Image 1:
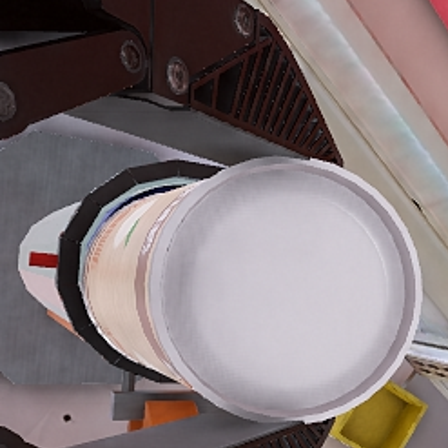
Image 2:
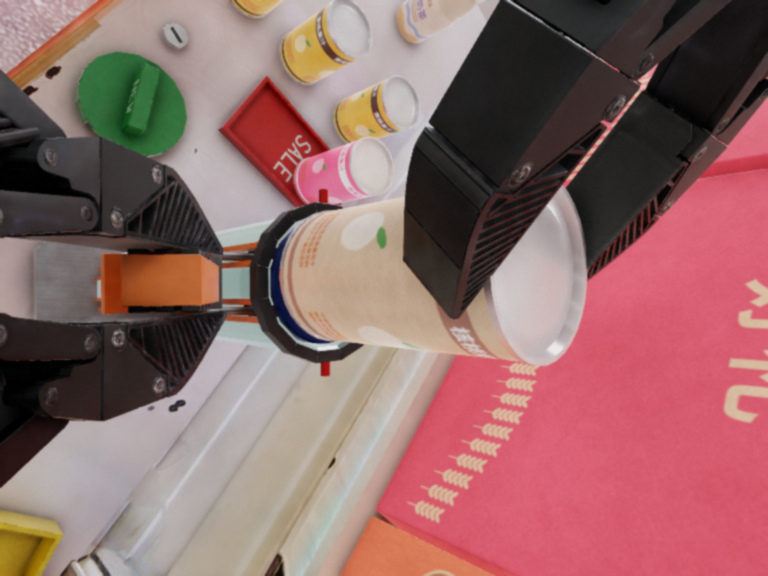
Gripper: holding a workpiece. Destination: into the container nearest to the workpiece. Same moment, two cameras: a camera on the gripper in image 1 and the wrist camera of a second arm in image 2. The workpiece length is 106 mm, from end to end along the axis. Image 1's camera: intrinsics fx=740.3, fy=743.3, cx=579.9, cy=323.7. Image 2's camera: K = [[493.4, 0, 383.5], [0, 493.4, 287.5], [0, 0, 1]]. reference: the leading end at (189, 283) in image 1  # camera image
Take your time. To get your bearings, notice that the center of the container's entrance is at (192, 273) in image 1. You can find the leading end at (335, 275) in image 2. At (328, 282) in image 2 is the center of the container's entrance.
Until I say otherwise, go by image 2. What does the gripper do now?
Move the workpiece 3.0 mm down in the image and 3.2 mm farther from the camera. Then push it straight in.
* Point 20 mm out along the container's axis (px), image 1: (206, 275)
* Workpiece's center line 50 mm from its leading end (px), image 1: (231, 286)
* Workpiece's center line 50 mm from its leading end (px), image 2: (414, 273)
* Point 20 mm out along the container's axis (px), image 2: (355, 281)
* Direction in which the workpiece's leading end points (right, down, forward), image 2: [-0.70, 0.01, 0.72]
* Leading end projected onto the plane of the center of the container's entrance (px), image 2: (323, 276)
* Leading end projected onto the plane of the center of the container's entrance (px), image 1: (182, 282)
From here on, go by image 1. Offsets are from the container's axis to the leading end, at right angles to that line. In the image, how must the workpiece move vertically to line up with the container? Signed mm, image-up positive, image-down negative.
+3.0 mm
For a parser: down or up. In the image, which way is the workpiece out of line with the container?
down
